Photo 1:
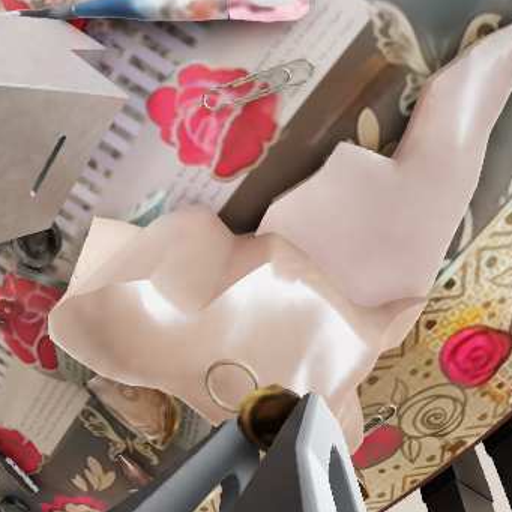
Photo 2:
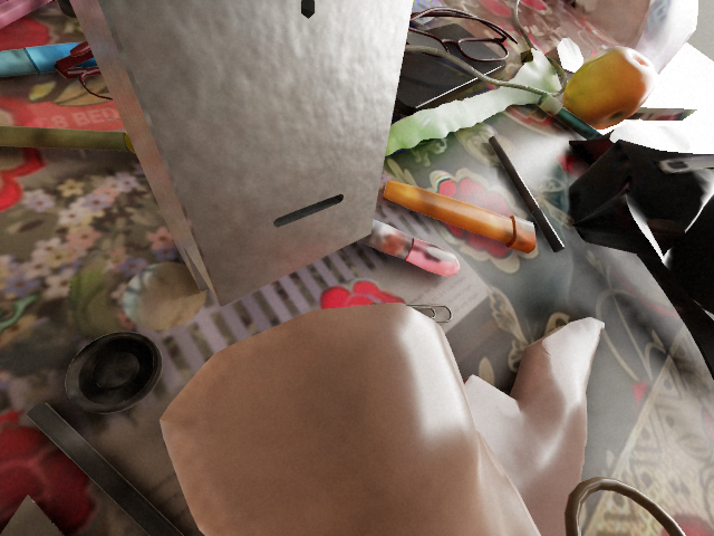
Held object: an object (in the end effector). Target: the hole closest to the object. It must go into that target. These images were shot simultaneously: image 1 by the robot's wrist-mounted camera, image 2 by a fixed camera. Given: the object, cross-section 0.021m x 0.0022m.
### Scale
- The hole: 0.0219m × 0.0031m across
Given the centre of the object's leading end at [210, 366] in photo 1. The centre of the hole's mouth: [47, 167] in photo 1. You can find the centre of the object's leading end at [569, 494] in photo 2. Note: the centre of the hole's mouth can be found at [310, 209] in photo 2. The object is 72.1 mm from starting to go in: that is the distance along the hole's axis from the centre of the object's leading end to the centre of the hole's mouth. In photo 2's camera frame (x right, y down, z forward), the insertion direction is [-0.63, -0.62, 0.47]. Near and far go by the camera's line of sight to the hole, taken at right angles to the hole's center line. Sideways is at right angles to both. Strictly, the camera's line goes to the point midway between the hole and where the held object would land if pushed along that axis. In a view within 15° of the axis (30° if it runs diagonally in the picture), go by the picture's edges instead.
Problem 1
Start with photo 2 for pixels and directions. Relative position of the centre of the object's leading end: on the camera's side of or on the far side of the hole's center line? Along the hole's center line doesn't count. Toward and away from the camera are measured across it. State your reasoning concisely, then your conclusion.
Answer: Photo 2: leading end at [569, 494], hole at [310, 209]
Photo 1: leading end at [210, 366], hole at [47, 167]
Let g be the gap along the axis, d the offset away from photo 2's camera, and s the offset downward in photo 2
s ≈ 3.9 mm
In photo 2 it looks 48.5 mm out along the axis: 0.75 g + 0.66 d - 0.02 s = 48.5
In photo 1 it looks 9.2 mm across the axis (down is positive): -0.88 d + 0.47 s = 9.2
Solving: g = 72.1 mm, d = -8.4 mm
Answer: Camera's side
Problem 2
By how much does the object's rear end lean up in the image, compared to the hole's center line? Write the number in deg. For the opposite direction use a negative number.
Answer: +4
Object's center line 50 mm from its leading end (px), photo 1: [353, 486]
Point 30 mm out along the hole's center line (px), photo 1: [118, 233]
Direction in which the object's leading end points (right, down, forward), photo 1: [-0.76, -0.65, 0.09]
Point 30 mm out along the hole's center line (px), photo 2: [387, 283]
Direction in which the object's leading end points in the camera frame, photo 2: [-0.67, -0.57, 0.47]
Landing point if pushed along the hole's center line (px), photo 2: [283, 204]
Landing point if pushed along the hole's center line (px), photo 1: [24, 190]
